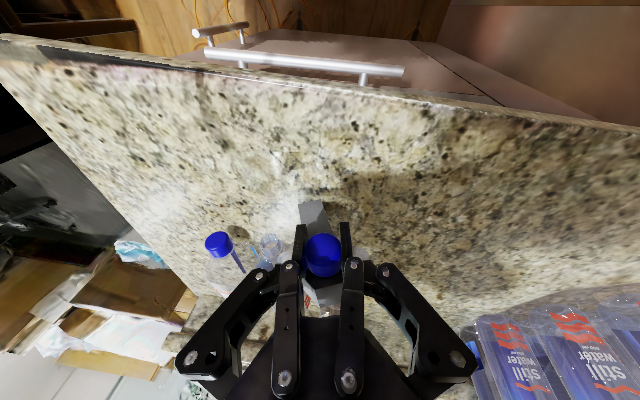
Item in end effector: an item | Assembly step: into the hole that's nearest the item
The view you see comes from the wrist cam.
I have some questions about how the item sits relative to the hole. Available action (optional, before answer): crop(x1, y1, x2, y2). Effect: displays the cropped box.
crop(270, 210, 370, 310)
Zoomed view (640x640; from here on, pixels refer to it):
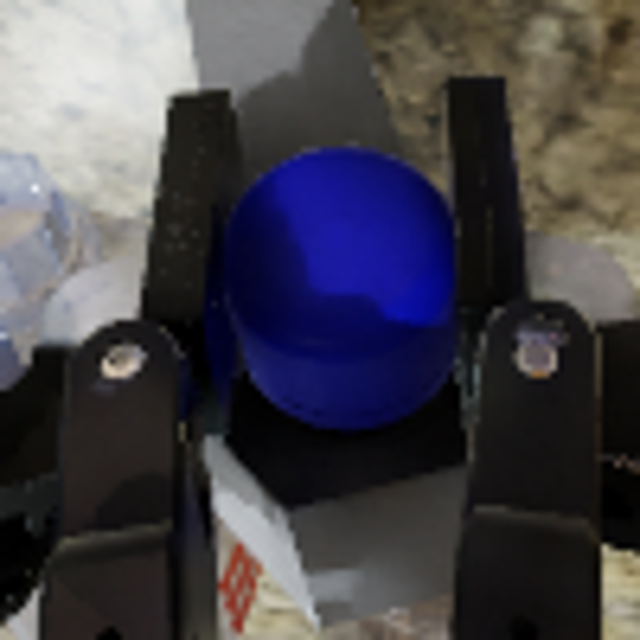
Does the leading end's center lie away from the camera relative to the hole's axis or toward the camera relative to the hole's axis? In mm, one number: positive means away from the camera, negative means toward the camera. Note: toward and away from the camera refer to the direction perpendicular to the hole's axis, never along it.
-1.5
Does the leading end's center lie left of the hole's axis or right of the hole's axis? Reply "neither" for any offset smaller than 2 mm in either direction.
neither
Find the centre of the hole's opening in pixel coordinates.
(350, 318)
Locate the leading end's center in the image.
(352, 321)
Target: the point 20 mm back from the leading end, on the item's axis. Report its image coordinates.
(336, 236)
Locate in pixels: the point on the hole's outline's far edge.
(331, 216)
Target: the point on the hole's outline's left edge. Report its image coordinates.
(226, 342)
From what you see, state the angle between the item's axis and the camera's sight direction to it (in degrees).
29°
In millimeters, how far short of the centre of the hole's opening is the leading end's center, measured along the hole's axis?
1.9 mm
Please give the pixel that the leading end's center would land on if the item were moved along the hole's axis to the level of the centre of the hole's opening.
(353, 328)
